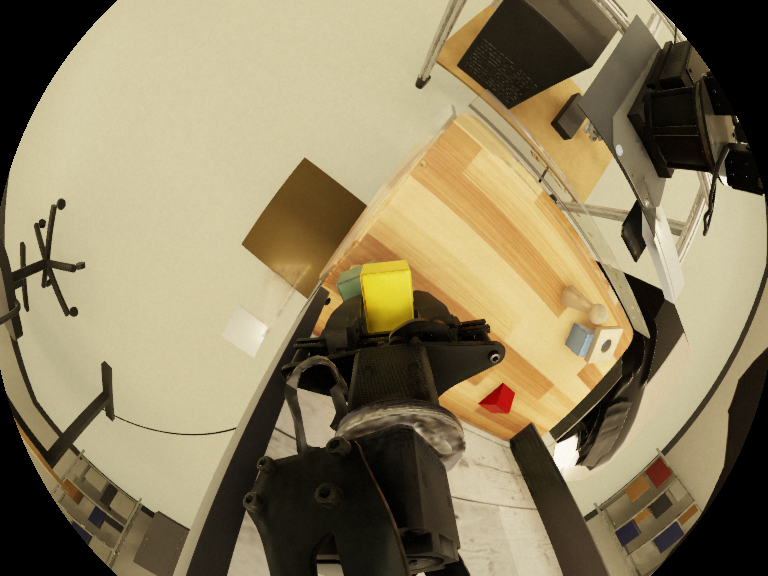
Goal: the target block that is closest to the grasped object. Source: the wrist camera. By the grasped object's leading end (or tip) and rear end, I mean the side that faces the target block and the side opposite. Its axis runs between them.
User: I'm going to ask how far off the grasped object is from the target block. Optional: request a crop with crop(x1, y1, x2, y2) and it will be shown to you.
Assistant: crop(280, 200, 470, 390)
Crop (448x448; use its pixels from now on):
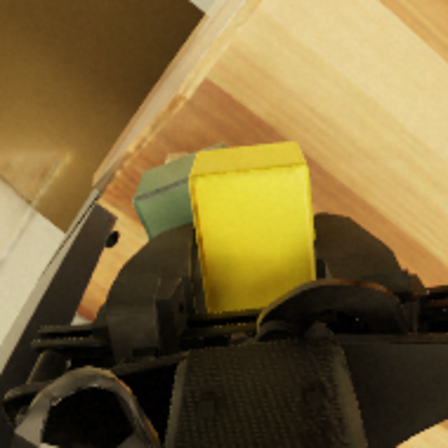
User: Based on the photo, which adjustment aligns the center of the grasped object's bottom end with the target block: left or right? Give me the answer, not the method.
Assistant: left
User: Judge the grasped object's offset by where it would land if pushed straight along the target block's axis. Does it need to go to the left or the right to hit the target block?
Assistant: left
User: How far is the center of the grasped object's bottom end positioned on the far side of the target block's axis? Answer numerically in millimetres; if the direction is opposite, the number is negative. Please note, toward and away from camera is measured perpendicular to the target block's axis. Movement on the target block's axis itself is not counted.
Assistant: +5.5
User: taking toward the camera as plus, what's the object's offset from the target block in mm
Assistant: -5.5 mm
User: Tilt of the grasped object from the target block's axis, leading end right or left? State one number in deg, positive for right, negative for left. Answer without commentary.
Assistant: +2
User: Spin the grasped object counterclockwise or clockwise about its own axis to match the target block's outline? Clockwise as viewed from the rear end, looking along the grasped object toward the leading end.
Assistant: counterclockwise
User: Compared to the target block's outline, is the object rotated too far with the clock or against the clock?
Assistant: with
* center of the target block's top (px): (196, 228)
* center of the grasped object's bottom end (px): (259, 249)
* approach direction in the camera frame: [-0.03, -0.33, 0.94]
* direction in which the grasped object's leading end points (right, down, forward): [0.00, -0.28, 0.96]
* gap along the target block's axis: 3.0 mm
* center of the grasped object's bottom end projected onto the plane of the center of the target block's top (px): (258, 245)
